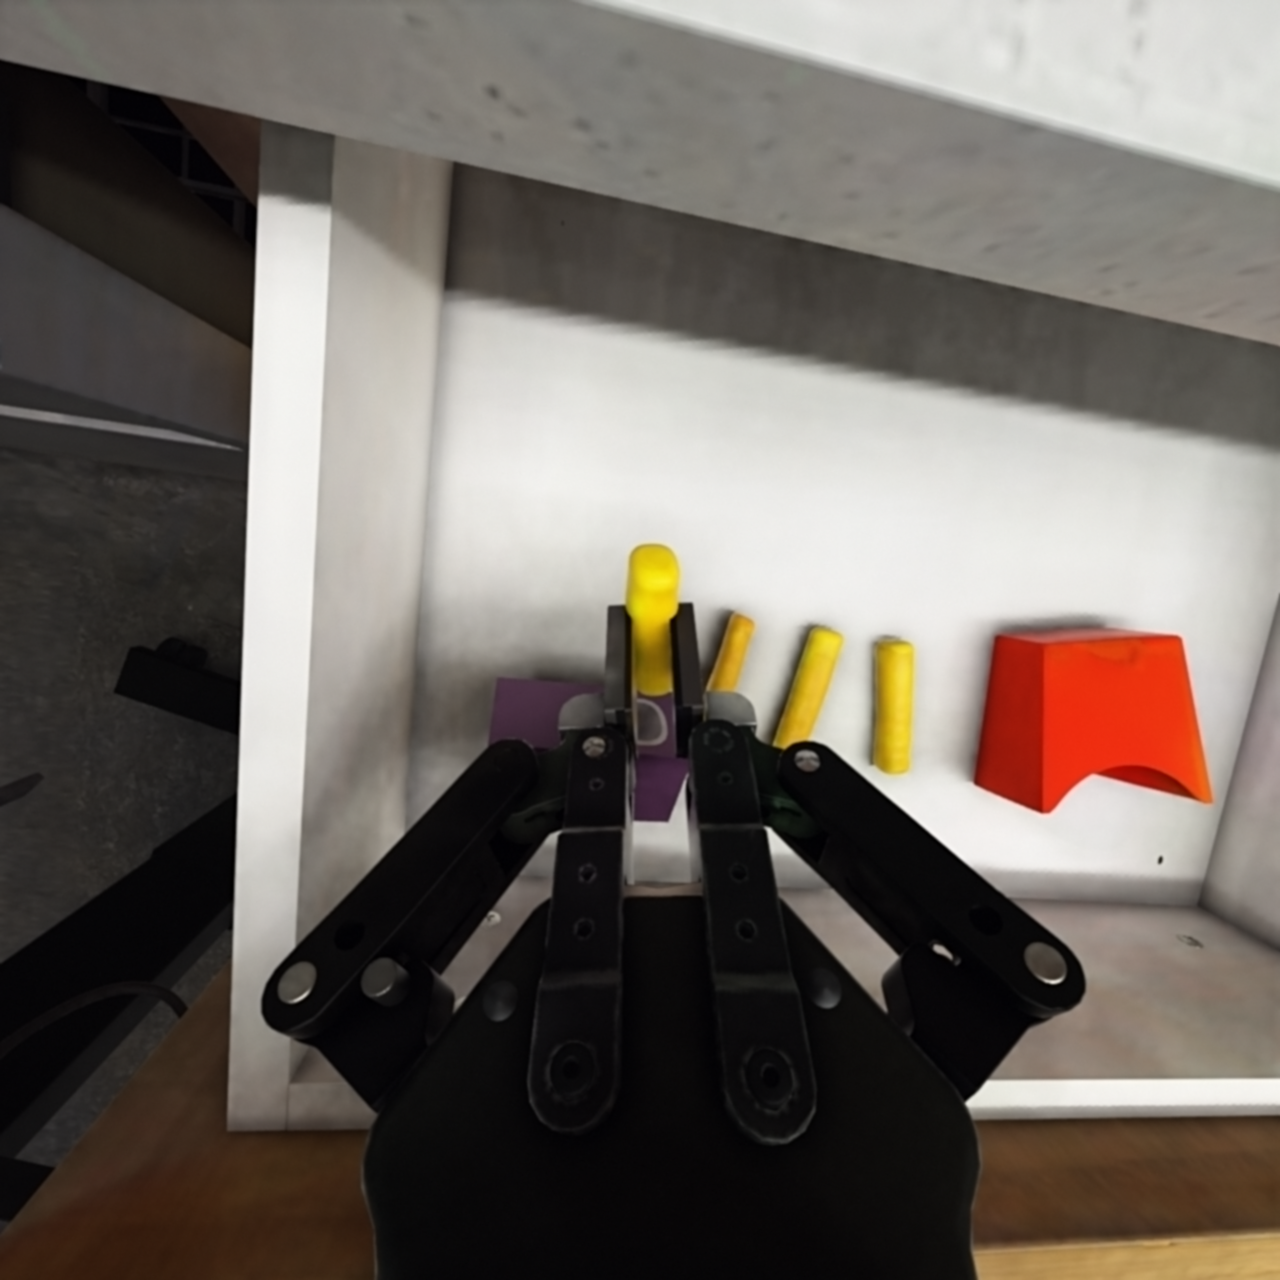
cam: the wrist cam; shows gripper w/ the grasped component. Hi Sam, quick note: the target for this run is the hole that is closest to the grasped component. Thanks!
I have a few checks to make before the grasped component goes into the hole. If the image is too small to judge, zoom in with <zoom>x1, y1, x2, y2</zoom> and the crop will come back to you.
<zoom>510, 490, 820, 800</zoom>
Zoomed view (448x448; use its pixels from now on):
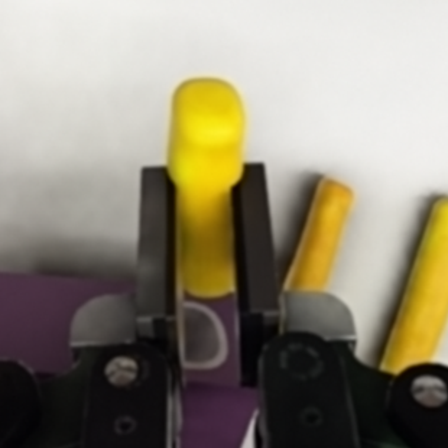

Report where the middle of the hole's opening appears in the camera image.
[182, 332]

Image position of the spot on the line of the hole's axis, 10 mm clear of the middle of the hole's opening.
[191, 299]

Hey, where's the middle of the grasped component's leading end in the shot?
[206, 275]

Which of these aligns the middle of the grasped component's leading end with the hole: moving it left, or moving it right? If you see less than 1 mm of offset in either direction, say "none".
Left

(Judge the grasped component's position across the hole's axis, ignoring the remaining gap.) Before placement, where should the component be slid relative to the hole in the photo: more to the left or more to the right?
It should be slid more to the left.

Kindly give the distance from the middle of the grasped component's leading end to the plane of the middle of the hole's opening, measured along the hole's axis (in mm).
15 mm

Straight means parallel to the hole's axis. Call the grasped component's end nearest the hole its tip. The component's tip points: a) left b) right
b

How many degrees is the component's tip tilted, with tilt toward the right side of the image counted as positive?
9°

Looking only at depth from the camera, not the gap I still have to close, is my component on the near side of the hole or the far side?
It's on the far side.

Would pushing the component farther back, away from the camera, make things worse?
Yes

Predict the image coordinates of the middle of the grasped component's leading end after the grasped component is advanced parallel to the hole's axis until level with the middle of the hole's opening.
[192, 323]

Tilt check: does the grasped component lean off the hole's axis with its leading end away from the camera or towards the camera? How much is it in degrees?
Away, 18 deg

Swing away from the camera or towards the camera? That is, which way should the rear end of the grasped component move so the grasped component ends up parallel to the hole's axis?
Away

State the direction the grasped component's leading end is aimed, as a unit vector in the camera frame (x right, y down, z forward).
[0.01, 0.62, 0.79]
